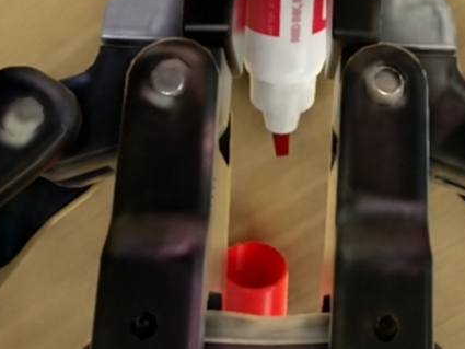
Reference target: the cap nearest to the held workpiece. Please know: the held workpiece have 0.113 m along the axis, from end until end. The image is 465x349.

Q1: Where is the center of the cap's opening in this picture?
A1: [253, 265]
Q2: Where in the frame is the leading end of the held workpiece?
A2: [281, 152]
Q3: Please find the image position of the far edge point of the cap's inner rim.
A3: [256, 243]
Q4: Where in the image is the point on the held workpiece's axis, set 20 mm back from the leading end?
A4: [284, 69]
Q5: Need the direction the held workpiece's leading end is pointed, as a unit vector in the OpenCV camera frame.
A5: [-0.07, 0.90, 0.43]
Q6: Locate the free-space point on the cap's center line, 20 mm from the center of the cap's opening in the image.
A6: [261, 194]
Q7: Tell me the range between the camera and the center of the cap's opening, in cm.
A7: 17.1 cm
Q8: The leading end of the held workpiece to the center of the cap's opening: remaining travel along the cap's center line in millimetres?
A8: 30 mm
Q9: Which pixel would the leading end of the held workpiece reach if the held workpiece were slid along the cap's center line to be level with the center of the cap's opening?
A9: [268, 262]
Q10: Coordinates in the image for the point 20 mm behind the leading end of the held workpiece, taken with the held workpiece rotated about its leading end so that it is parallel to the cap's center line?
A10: [290, 69]
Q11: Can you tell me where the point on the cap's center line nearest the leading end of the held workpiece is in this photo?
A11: [265, 154]
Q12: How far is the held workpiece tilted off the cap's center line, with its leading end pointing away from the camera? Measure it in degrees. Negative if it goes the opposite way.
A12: 1
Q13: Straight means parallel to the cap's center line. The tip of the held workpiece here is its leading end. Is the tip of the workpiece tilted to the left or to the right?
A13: The tip is tilted to the right.
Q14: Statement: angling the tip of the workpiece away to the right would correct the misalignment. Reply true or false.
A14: false
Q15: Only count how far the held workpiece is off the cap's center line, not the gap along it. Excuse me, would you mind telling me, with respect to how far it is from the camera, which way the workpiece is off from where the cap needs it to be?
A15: Too far from the camera
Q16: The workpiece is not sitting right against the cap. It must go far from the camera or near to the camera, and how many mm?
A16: Near to the camera, by 1 mm.
